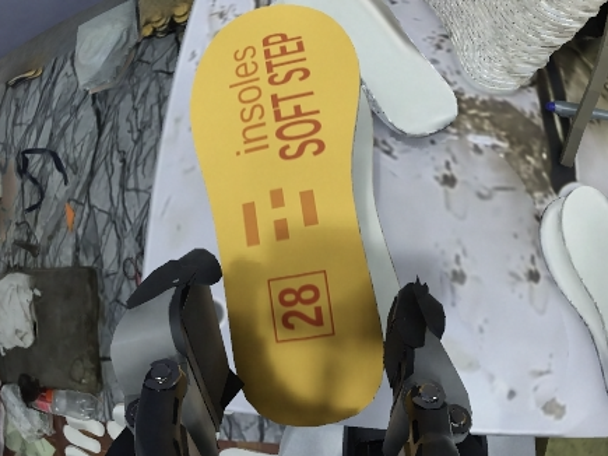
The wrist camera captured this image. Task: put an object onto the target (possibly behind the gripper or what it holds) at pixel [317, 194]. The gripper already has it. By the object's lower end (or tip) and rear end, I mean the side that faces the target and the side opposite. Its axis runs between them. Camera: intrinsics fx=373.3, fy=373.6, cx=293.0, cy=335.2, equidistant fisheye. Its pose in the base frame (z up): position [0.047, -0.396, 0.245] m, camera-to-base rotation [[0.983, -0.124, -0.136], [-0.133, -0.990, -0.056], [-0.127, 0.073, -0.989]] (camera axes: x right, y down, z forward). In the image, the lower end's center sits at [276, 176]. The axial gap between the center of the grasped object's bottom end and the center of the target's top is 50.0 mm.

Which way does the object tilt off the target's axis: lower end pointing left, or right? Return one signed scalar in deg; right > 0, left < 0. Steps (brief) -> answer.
Lower end at [276, 176]
10 mm back along its center line: [270, 167]
If it were straight, that would be at [272, 167]
The difference has a component of 1.5 px left
At about 2.69 px/mm, that's 1.5 / 2.69 = 0.6 mm
Its rear end leans asin(0.6 / 10) = 3° that way, so its lower end points right
=> 3
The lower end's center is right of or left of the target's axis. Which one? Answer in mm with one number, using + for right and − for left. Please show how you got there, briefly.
Lower end at [276, 176], target at [317, 194]
Gap along the axis ≈ 50.0 mm
Pushed straight on, it lands at [292, 208]
Its miss has a component of 27.5 px left
Scale that way ≈ 1.9 px/mm
Offset = 27.5 / 1.9 = 14.5 mm
=> -14.5
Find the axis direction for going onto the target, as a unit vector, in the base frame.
[0.00, 0.00, -1.00]
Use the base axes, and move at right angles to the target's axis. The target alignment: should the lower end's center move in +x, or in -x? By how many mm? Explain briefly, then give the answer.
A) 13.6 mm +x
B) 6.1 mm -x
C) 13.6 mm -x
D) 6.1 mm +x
Move right ≈ 14.4 mm, along [0.98, 0.18, 0.00]
Move away from the camera ≈ 3.0 mm, along [-0.18, 0.98, 0.00]
x: 14.4 × 0.98 + 3.0 × -0.18 = 13.6 mm
=> A
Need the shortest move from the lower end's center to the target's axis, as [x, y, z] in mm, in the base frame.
[13.6, 5.6, 0.0]
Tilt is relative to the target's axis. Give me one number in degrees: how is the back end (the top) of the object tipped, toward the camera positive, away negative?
-3°
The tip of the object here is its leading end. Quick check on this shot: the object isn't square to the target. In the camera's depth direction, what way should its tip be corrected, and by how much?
Away from the camera, 3°
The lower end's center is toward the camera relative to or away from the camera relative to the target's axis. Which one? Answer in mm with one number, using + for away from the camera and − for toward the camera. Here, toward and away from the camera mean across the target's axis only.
-3.0
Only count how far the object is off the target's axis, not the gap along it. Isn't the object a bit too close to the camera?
Yes
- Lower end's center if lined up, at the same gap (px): [308, 158]
